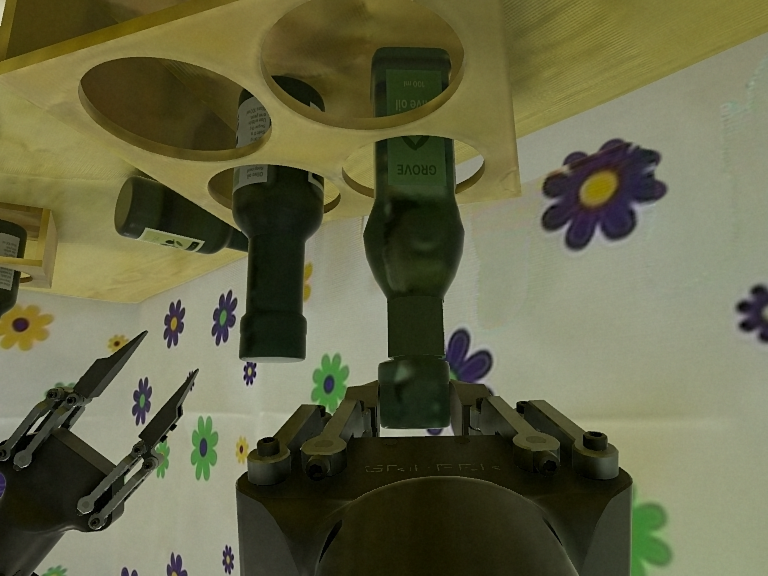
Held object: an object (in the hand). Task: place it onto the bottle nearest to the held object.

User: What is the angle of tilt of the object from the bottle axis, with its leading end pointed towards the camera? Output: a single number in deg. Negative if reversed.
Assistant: 1

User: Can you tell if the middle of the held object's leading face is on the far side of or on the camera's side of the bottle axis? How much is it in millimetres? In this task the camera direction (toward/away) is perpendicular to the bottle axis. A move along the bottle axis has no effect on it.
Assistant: Unclear from this view: somewhere between 9.0 mm to the camera's side and 9.0 mm to the far side. I'd look again from closer, or from another side.

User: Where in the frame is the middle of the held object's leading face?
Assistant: (413, 360)

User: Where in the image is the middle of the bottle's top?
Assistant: (417, 357)

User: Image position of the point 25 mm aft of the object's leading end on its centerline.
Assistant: (415, 418)

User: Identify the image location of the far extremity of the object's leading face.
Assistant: (413, 363)

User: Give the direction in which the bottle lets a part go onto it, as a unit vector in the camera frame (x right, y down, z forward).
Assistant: [-0.01, -0.97, 0.24]

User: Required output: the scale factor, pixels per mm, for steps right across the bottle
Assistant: 2.3

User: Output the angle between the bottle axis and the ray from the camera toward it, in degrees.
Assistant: 84 degrees

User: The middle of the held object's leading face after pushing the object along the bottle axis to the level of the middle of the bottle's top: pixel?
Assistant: (413, 358)

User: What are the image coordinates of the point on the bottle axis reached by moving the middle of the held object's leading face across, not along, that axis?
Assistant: (417, 360)

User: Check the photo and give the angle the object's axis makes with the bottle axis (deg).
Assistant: 1 degree
